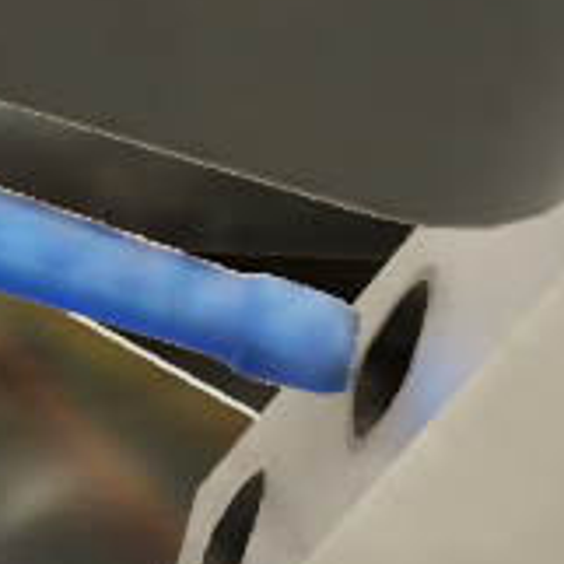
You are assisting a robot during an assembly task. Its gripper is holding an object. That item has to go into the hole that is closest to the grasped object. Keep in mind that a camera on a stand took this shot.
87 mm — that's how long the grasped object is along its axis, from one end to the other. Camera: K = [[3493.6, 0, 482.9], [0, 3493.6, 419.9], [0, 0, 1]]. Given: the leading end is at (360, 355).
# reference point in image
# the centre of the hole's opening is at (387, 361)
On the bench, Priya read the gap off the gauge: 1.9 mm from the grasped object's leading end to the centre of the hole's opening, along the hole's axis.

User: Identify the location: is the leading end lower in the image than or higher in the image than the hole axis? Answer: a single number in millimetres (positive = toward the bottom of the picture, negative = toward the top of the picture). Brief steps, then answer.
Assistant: Leading end at (360, 355), hole at (387, 361)
Gap along the axis ≈ 1.9 mm
Pushed straight in, it lands at (384, 368)
Its miss has a component of 7.3 px toward the bottom of the picture
Scale that way ≈ 14.88 px/mm
Offset = 7.3 / 14.88 = 0.5 mm
Final answer: +0.5
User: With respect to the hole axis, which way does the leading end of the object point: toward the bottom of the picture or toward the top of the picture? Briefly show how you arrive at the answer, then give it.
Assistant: Leading end at (360, 355)
20 mm back along its center line: (78, 270)
If it were straight, that would be at (98, 215)
The difference has a component of 57.5 px toward the bottom of the picture
At about 15.29 px/mm, that's 57.5 / 15.29 = 3.8 mm
Its back end leans asin(3.8 / 20) = 11° that way, so its leading end points toward the top of the picture
Final answer: up
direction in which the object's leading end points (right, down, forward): [0.91, 0.27, 0.31]
